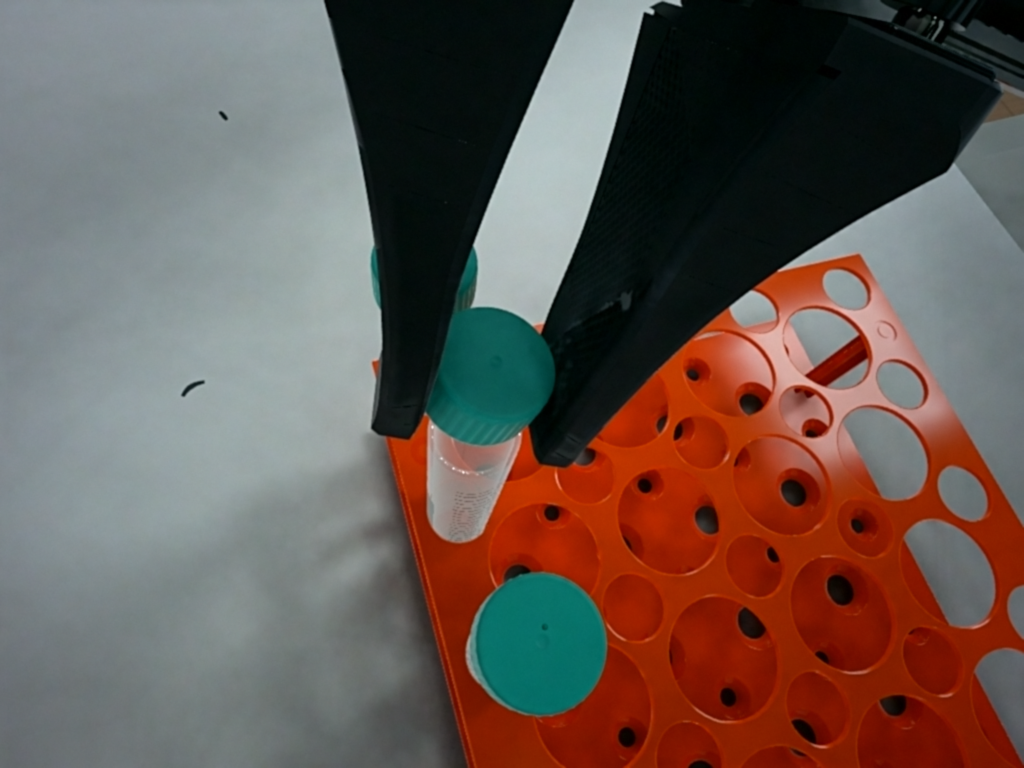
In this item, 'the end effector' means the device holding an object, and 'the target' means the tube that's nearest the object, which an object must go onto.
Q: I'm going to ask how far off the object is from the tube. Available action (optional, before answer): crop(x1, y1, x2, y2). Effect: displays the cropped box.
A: crop(350, 270, 610, 530)
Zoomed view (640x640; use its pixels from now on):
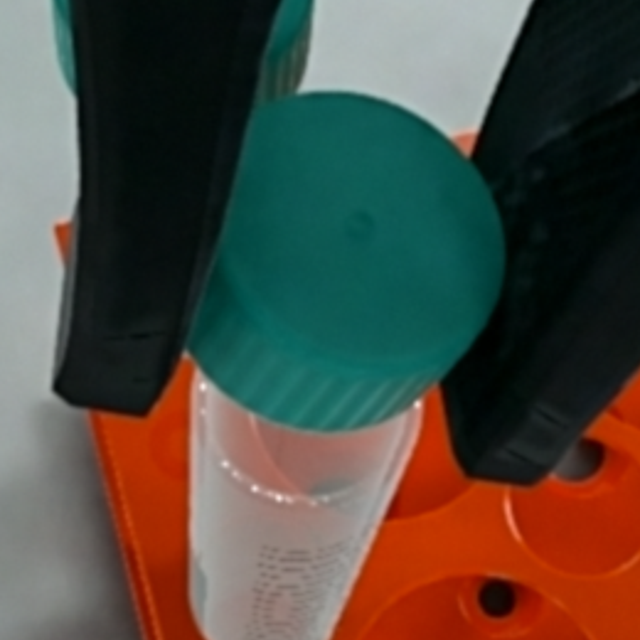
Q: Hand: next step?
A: Tilt the object's top 12 deg left and 5 deg toward the camera, pivoting on its leading end. Shift the object 1.2 mm right and 6.1 mm toward the camera. Then push it straight on.
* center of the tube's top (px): [308, 398]
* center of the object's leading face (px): [313, 291]
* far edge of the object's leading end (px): [338, 164]
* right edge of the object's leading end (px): [454, 335]
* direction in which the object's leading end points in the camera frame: [-0.33, 0.41, 0.85]
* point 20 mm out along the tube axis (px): [333, 290]
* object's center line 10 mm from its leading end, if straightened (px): [325, 230]
